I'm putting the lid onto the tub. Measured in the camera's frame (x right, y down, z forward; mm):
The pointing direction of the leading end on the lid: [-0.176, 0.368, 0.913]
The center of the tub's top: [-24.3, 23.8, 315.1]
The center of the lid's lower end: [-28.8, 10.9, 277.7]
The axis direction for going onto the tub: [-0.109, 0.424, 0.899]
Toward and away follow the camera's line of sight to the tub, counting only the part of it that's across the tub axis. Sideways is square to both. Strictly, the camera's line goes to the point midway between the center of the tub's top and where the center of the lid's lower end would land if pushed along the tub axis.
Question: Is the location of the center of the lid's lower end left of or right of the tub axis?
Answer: Left
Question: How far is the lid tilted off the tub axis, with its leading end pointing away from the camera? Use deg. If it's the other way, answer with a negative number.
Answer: 3.1
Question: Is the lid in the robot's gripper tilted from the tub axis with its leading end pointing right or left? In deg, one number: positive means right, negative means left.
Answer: -4.0
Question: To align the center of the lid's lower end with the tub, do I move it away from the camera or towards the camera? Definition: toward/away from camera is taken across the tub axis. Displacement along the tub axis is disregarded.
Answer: Away
